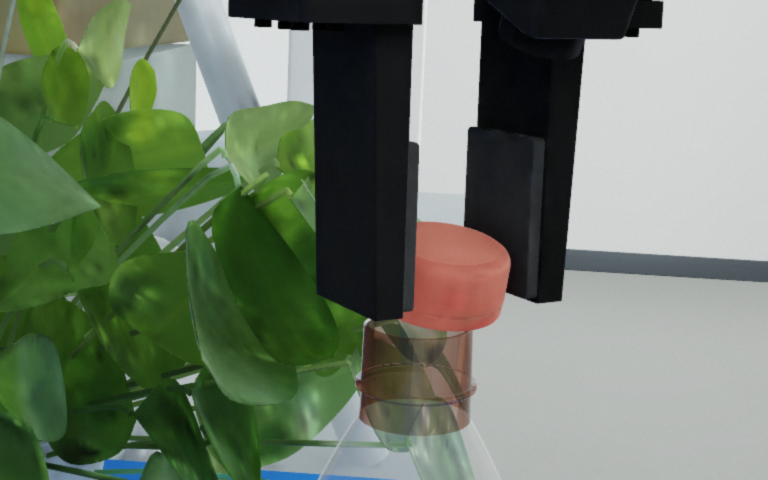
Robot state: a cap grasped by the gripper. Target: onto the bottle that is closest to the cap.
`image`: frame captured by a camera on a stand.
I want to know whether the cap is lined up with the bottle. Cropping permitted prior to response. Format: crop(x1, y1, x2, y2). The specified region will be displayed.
crop(290, 180, 520, 410)
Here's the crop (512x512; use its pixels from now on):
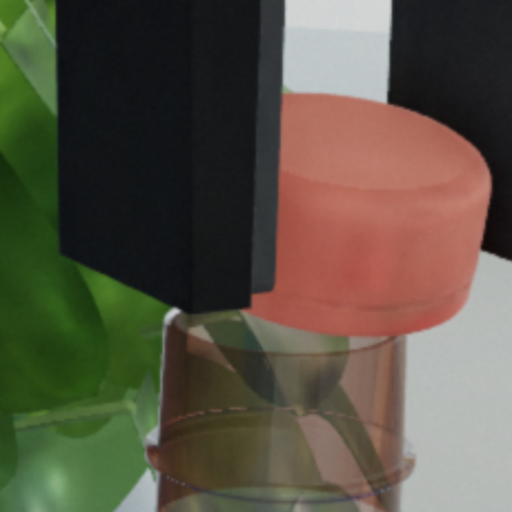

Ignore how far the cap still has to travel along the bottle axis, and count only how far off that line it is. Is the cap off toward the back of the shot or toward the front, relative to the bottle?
Toward the front

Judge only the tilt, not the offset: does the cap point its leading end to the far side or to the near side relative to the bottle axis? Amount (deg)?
far side, 9.9°

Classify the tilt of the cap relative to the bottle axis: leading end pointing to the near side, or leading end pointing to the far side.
far side

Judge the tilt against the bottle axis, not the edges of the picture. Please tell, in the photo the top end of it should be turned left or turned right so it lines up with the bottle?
left

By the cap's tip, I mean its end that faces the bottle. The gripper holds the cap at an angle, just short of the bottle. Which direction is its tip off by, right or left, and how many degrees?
Left, 5.6 degrees

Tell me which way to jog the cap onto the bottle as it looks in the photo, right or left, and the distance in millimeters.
Left, 3.9 millimeters
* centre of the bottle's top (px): (286, 323)
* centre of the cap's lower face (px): (326, 274)
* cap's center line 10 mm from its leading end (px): (340, 185)
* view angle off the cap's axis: 66.0°
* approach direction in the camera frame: [-0.04, 0.98, 0.20]
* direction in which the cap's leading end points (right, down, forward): [-0.13, 0.92, 0.37]
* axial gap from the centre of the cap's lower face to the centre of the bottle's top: 6.1 mm
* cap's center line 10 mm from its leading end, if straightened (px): (331, 179)
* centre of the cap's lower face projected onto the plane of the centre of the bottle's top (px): (323, 332)
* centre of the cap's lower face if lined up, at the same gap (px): (289, 266)
